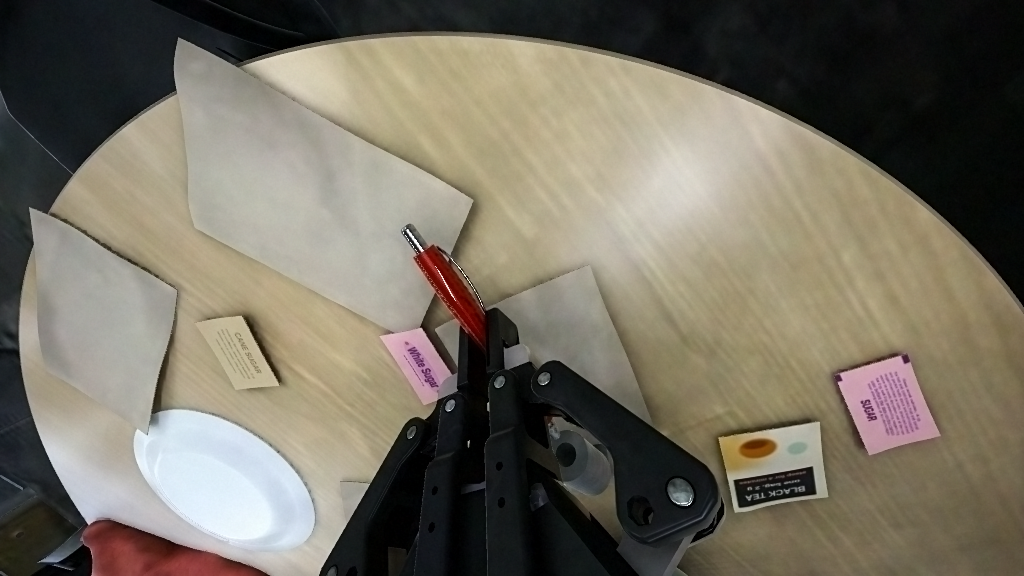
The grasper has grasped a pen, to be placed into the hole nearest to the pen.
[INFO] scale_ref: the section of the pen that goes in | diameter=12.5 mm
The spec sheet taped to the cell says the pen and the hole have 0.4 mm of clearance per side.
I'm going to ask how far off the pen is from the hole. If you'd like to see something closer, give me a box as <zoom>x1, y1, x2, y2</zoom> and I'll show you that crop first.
<zoom>520, 400, 620, 500</zoom>
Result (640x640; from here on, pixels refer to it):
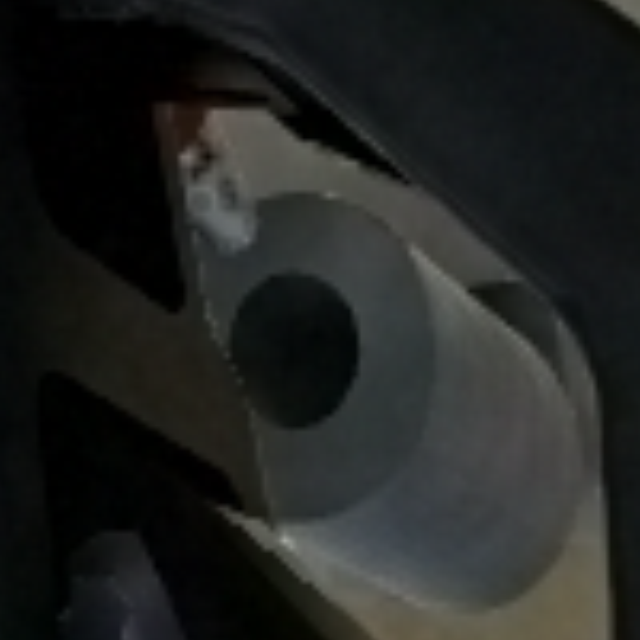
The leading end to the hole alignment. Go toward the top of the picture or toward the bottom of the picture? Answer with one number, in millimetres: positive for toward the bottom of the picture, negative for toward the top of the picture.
+4.5
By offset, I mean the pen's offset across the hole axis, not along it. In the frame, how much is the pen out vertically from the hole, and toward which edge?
4.5 mm, toward the top edge
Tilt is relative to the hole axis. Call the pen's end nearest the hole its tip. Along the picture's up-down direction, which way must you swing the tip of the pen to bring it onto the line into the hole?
Upward
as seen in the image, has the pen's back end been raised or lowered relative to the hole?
it's been raised.
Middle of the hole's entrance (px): (292, 348)
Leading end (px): (238, 234)
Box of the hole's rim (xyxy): [227, 271, 359, 429]
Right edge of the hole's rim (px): (358, 336)
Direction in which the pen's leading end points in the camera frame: [0.51, 0.80, 0.31]
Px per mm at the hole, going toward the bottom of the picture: 11.8
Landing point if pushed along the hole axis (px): (315, 290)
